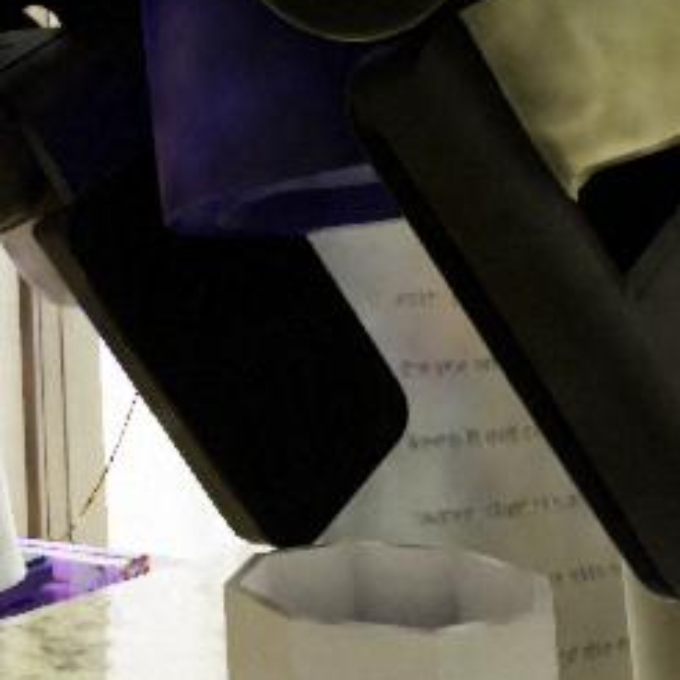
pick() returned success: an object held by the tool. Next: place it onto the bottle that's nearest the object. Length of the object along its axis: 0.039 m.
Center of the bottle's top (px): (385, 580)
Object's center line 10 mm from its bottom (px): (367, 78)
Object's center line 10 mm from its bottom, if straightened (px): (378, 75)
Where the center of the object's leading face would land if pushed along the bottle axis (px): (411, 569)
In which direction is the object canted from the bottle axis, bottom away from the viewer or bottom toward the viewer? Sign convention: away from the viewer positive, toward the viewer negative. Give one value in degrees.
-4
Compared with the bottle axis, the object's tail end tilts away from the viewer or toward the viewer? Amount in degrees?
4° away
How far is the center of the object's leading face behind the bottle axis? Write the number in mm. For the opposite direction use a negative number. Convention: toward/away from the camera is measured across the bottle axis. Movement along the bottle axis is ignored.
+3
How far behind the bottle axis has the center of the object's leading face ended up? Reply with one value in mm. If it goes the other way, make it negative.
+3
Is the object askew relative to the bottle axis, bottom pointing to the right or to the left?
Right
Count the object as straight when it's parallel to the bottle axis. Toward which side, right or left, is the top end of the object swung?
left
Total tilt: 6°
